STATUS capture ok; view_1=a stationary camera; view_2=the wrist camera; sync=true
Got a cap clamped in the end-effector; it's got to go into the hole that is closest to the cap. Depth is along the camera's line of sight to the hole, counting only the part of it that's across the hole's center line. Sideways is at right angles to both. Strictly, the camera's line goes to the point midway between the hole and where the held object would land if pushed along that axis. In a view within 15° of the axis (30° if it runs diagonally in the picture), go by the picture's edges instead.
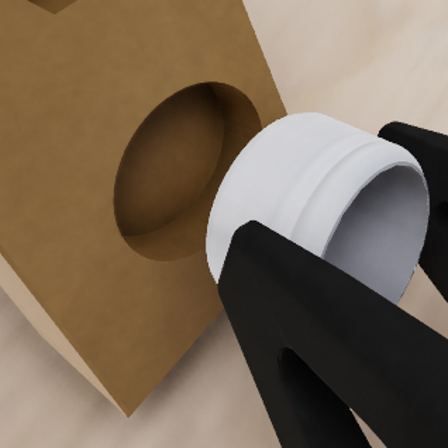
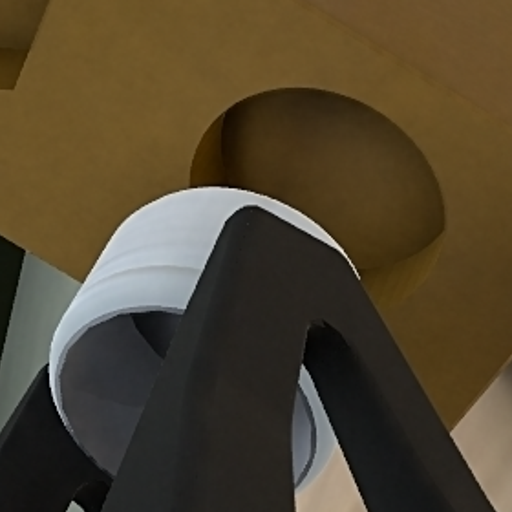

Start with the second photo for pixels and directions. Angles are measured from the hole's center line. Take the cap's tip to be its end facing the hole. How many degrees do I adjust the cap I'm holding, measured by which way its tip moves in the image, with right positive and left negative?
3°
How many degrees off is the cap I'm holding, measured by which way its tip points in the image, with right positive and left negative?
-3°
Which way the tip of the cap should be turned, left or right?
It should be turned to the right.
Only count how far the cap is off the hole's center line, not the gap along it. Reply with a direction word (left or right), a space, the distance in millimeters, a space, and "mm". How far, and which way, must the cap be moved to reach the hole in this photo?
right 3 mm
